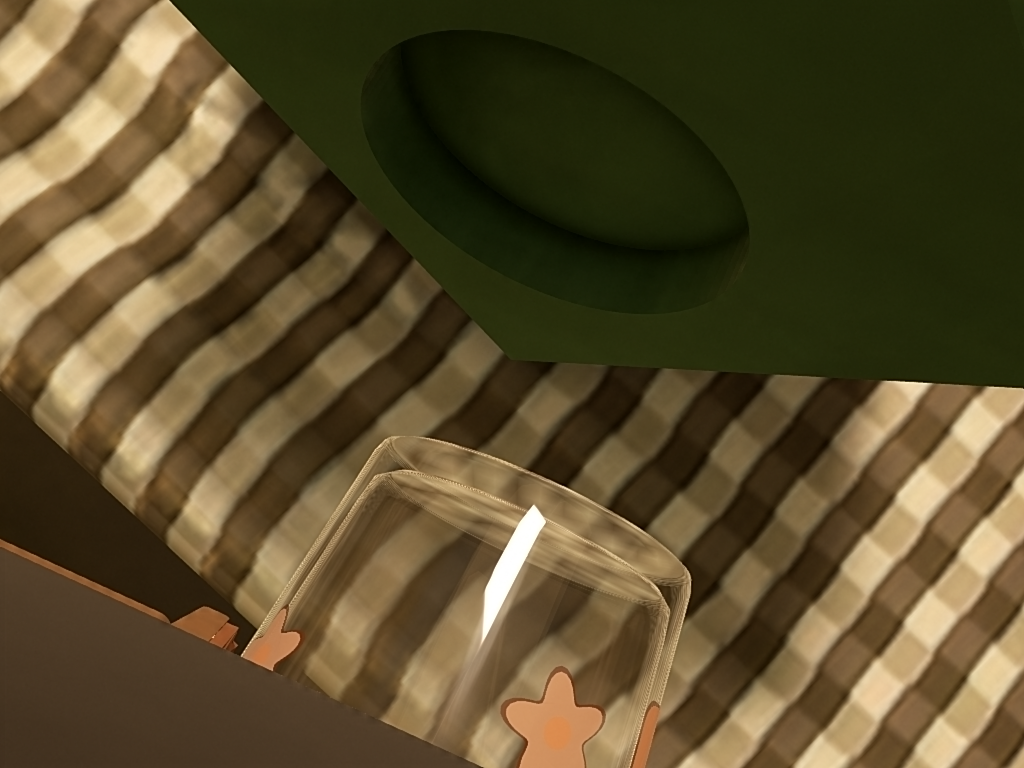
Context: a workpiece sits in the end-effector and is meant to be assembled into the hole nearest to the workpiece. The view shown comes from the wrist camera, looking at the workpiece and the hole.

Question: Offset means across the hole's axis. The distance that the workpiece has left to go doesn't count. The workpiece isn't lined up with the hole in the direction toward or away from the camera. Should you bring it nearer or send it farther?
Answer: Nearer
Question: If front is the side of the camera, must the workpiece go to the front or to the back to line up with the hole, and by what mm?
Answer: To the front, 32 mm.
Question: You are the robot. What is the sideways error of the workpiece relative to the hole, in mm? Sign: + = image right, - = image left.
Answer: +19 mm
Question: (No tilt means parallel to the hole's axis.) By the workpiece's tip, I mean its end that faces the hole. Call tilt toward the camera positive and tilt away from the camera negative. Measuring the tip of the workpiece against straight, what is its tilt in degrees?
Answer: +6°
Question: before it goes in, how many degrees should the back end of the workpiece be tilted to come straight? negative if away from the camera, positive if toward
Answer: +6°
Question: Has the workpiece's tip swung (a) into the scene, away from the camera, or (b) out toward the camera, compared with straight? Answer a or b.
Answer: b
